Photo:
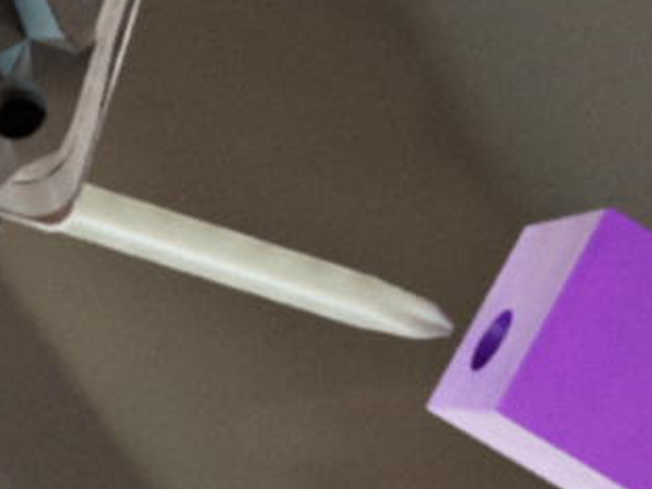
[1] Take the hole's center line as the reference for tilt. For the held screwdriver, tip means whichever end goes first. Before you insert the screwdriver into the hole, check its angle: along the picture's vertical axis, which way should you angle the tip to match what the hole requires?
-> Down
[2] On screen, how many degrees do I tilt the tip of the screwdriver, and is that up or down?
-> 13°, down
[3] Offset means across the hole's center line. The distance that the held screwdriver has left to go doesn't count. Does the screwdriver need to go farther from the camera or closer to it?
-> Closer to the camera, by 9 mm.
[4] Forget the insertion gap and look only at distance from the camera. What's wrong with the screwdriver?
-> Too far from the camera.
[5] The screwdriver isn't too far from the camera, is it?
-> Yes, it is.
